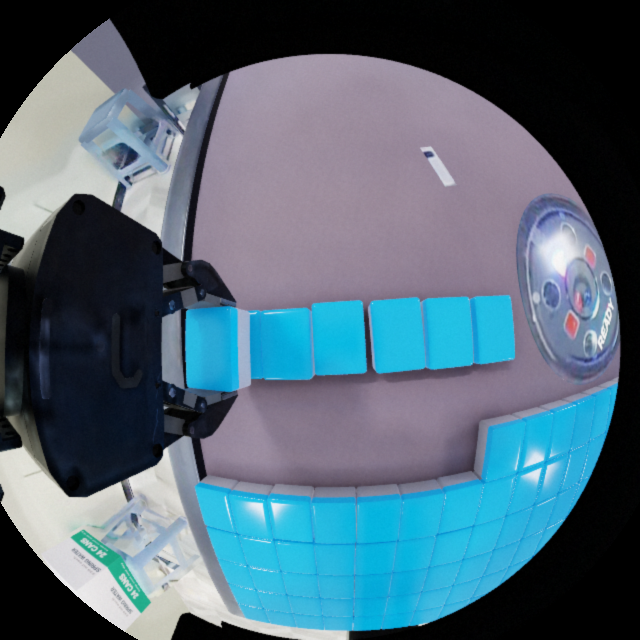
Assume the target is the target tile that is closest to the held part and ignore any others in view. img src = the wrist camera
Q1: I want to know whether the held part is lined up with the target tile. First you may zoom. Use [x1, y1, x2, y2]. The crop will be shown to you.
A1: [150, 270, 290, 410]
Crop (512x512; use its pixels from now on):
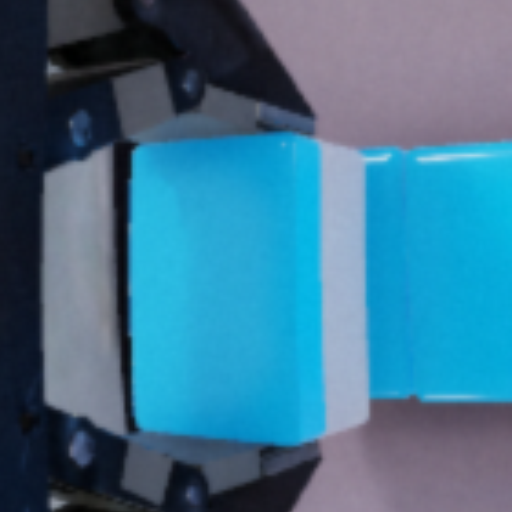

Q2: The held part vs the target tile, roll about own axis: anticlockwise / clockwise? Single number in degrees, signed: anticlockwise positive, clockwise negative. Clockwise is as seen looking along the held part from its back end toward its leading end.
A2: -1

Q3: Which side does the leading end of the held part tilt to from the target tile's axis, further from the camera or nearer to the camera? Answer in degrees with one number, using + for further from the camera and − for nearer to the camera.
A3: -4

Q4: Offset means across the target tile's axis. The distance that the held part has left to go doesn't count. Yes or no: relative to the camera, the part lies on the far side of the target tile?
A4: Yes

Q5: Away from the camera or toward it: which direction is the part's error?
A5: Away from the camera.

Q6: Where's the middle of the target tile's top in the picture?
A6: (322, 275)

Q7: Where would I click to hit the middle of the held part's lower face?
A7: (286, 287)

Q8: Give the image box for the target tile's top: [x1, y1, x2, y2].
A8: [245, 145, 409, 400]

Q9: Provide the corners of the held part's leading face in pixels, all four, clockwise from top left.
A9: (212, 160), (367, 150), (373, 423), (216, 412)

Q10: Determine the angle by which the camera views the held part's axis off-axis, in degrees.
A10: 32

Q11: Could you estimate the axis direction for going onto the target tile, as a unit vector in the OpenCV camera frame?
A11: [0.12, 0.08, 0.99]

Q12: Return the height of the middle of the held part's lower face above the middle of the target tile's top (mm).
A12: 12.7

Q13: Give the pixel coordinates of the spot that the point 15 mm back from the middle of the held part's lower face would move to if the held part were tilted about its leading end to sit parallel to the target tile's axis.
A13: (248, 289)

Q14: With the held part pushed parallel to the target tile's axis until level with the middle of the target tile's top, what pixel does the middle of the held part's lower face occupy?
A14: (314, 285)

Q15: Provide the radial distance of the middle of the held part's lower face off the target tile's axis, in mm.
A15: 2.9
